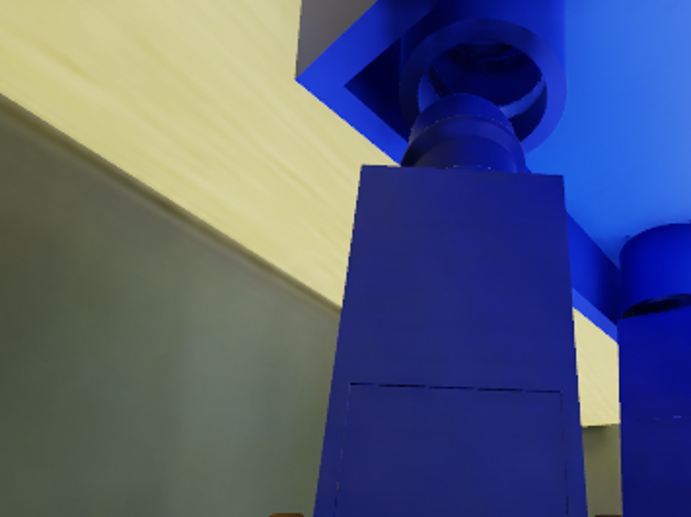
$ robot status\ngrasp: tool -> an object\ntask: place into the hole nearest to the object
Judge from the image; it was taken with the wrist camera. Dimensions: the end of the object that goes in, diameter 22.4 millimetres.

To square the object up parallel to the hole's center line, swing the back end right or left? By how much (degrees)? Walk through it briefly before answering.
Leading end at (462, 147)
50 mm back along its center line: (454, 372)
If it were straight, that would be at (455, 401)
The difference has a component of 0.2 px right
At about 6.07 px/mm, that's 0.2 / 6.07 = 0.0 mm
Its back end leans asin(0.0 / 50) = 0° that way
Answer: 0 deg

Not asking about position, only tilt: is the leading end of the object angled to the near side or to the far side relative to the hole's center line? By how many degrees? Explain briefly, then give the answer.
If it were straight, the object would be seen about 49° from end-on
It's seen about 36° from end-on
Its back end leans 49 - 36 = 13° to the near side, so its leading end points to the far side
Answer: far side, 13 deg

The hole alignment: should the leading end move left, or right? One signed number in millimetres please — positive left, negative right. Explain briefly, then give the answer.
Leading end at (462, 147), hole at (482, 103)
Gap along the axis ≈ 8.3 mm
Pushed straight in, it lands at (463, 109)
Its miss has a component of 19.0 px left
Scale that way ≈ 5.22 px/mm
Offset = 19.0 / 5.22 = 3.6 mm
Answer: -3.6

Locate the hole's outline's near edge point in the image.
(485, 39)

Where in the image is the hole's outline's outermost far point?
(480, 152)

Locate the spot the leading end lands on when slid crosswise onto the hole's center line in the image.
(481, 141)
